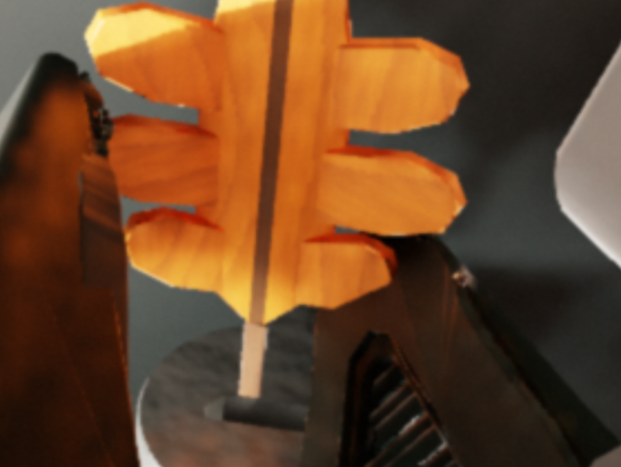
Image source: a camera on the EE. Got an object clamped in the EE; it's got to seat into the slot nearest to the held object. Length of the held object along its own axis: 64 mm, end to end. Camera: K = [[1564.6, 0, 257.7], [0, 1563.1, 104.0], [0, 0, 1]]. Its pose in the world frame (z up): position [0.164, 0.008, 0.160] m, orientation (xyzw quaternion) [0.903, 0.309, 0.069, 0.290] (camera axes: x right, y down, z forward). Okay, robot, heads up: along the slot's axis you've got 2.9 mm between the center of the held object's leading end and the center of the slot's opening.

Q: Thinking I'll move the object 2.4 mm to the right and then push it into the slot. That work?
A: Not yet. Tilt the object's rear end 9.3° further from the camera, pivoting on its leading end. Then make that move, and slide it straight in.

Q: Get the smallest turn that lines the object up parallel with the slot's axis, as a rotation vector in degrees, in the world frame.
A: [-8, -5, -1]

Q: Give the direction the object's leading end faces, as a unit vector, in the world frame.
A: [0.54, -0.83, -0.16]

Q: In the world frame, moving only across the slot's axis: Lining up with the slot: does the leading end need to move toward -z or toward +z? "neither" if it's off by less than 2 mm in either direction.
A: neither
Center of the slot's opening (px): (269, 414)
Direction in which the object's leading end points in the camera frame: [-0.06, 0.72, 0.69]
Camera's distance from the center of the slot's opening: 17.8 cm
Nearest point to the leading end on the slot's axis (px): (271, 395)
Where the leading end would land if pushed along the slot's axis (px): (248, 409)
